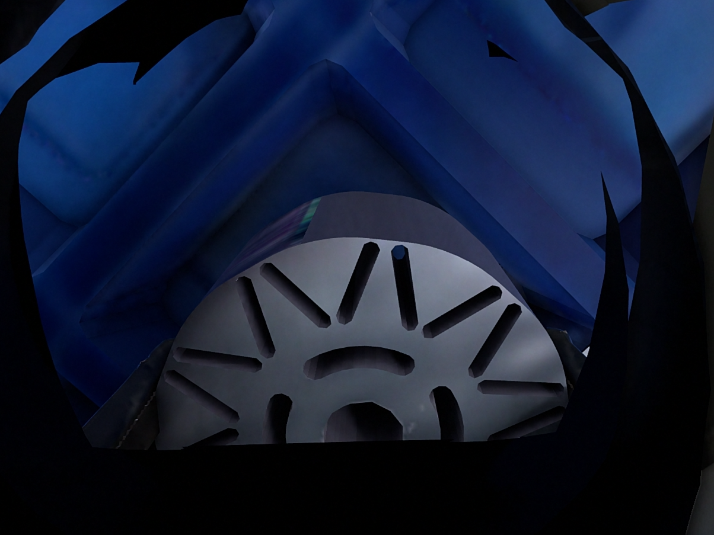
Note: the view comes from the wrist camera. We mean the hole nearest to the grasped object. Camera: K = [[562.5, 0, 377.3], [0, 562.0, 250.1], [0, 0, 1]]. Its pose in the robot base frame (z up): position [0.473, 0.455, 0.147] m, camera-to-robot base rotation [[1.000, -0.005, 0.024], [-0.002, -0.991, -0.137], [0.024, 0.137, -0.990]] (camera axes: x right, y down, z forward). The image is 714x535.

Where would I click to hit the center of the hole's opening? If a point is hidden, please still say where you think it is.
[340, 326]
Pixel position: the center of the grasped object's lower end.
[365, 339]
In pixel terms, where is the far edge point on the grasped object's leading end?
[355, 466]
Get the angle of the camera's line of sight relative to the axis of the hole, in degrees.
16
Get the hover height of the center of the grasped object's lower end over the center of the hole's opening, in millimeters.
14.2
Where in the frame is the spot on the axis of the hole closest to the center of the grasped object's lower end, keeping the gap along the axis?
[338, 341]
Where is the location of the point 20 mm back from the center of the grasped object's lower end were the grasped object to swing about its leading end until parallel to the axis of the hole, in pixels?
[366, 366]
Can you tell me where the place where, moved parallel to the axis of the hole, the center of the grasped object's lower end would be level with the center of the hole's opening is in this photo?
[365, 324]
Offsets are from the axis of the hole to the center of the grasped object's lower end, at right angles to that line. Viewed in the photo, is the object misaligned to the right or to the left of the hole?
Right
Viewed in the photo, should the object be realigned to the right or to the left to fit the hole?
Left
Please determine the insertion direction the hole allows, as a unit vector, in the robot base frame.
[0.00, 0.00, -1.00]
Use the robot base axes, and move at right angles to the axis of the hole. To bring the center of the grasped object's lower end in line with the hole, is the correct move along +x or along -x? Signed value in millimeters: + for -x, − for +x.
6.7
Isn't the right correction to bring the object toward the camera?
No
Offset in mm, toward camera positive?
1.1 mm
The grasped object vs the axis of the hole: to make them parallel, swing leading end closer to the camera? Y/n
no
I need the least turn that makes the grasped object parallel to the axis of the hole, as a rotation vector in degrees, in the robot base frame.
[-9, 1, 0]
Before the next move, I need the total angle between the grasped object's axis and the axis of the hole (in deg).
9
